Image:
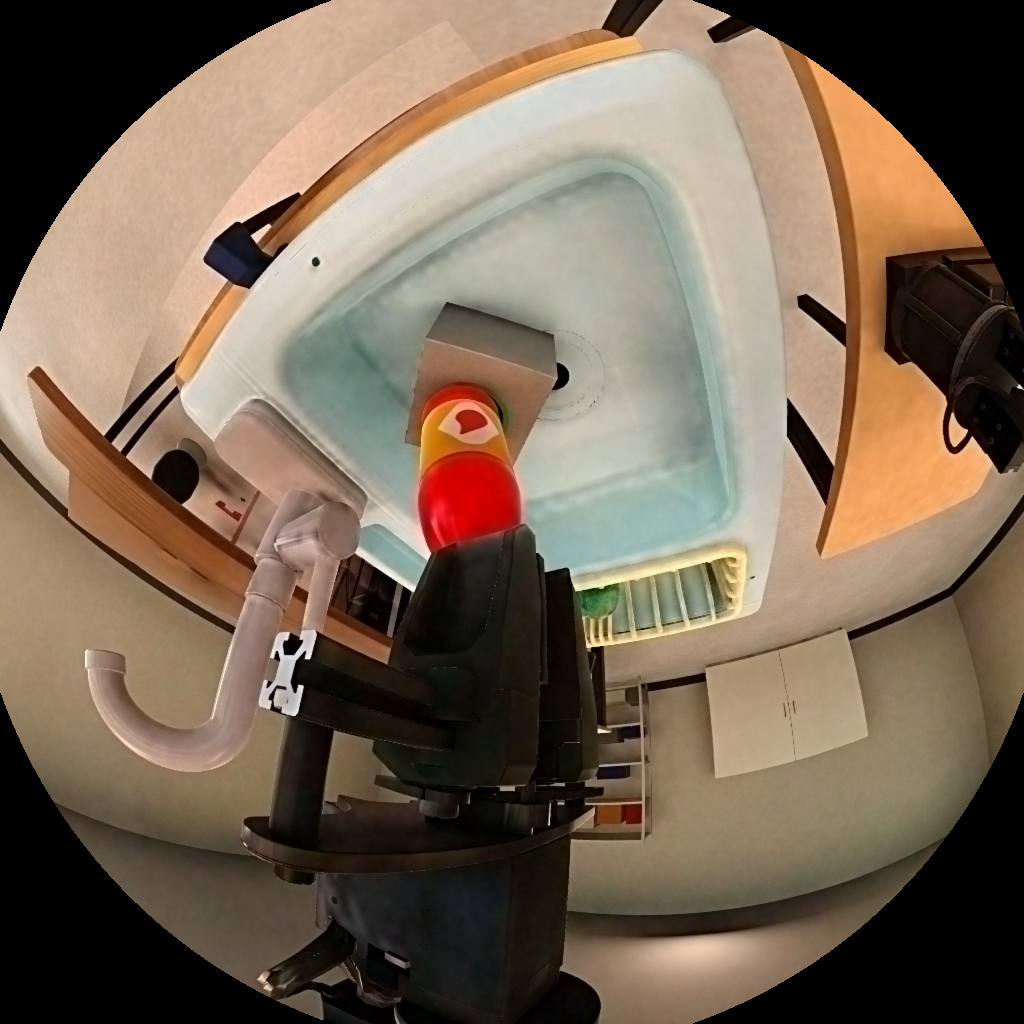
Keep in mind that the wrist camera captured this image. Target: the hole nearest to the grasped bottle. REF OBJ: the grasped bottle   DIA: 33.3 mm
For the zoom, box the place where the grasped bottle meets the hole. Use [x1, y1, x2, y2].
[290, 300, 570, 580]
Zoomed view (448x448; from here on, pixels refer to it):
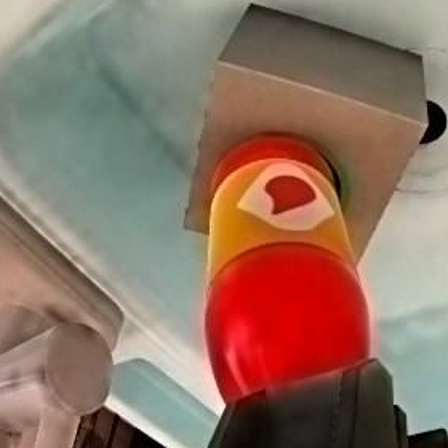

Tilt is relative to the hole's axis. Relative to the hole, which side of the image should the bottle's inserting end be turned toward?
Right

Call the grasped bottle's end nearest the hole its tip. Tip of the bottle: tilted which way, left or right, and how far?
9.9° to the left

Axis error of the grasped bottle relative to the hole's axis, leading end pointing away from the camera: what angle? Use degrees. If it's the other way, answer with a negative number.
10.3

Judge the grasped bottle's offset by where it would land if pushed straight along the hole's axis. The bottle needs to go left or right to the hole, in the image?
Right

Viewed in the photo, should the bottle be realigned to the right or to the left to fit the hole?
Right

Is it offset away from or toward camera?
Toward

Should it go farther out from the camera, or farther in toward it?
Farther out from the camera, 2.9 mm.
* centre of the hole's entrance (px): [280, 189]
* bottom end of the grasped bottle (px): [272, 189]
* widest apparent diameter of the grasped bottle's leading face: 122 px
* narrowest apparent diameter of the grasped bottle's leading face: 104 px
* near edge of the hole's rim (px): [293, 140]
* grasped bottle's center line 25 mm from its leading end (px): [278, 241]
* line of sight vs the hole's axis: 38.5 degrees
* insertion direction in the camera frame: [0.05, -0.78, 0.62]
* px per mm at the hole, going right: 3.6
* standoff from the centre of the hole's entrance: 4.8 mm
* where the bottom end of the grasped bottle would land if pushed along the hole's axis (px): [275, 179]
